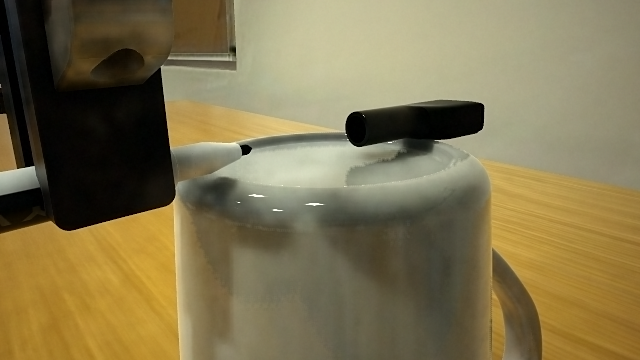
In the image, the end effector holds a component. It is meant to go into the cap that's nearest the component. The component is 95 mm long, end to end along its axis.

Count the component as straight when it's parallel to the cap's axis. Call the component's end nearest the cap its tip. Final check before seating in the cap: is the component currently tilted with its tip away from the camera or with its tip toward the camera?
It is tilted with its tip 3.2° away from the camera.
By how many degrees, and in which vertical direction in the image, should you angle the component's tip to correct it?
2.3° down
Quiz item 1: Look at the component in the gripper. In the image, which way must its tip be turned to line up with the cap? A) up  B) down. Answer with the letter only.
B
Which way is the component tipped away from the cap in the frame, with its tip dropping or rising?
rising
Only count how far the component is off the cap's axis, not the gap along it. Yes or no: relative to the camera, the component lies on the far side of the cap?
No
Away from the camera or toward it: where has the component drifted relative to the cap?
Toward it
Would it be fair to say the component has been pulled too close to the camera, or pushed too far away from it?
pulled
